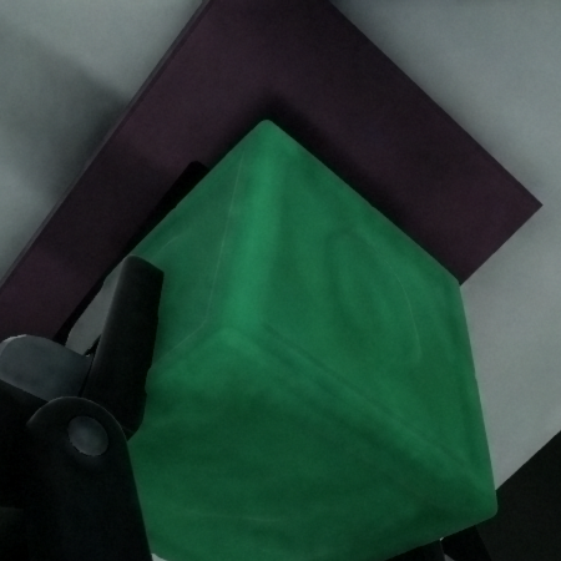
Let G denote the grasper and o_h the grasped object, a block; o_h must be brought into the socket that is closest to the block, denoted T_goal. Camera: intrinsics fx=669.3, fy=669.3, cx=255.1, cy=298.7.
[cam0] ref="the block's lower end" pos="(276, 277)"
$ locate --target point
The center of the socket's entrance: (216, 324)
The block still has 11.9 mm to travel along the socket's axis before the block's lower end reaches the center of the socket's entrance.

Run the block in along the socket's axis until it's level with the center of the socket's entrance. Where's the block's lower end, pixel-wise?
(271, 255)
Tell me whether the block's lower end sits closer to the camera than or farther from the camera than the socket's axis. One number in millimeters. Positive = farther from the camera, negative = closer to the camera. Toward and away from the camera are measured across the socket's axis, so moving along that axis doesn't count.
-16
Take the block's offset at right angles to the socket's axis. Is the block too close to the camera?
Yes.
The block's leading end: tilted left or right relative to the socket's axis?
Right
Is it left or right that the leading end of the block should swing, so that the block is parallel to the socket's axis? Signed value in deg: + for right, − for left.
-12
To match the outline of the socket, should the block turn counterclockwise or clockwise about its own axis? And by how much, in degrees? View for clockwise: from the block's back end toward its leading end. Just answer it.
Counterclockwise, 1 degree
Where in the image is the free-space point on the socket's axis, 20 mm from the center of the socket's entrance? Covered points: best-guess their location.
(219, 370)
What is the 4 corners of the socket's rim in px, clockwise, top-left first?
(194, 156), (385, 303), (234, 456), (46, 345)
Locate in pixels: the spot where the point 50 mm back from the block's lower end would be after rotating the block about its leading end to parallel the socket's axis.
(313, 424)
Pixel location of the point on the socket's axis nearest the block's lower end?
(218, 350)
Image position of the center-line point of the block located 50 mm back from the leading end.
(252, 484)
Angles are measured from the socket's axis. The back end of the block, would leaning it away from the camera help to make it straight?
No
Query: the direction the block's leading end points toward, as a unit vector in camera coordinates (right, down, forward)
[0.10, -0.67, 0.73]
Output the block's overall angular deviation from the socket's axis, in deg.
19 degrees
